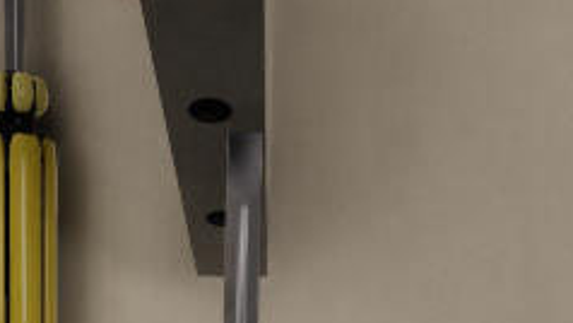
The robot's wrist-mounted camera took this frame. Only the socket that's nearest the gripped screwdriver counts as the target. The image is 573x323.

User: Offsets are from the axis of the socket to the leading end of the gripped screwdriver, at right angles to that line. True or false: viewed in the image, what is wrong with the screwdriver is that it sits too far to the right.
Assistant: True
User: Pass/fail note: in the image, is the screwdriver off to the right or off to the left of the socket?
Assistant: Off to the right
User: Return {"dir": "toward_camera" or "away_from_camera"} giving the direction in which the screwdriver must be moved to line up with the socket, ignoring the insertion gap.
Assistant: {"dir": "away_from_camera"}
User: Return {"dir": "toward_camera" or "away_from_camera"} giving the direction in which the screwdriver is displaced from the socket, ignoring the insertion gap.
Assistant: {"dir": "toward_camera"}
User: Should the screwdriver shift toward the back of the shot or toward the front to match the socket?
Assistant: Toward the back
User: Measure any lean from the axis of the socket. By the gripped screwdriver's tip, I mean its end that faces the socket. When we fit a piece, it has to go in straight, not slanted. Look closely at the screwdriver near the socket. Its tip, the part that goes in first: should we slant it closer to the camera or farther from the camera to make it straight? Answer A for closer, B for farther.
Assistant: B
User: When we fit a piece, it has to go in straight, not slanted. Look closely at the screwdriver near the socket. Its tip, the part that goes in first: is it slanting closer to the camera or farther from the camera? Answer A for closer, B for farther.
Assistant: A
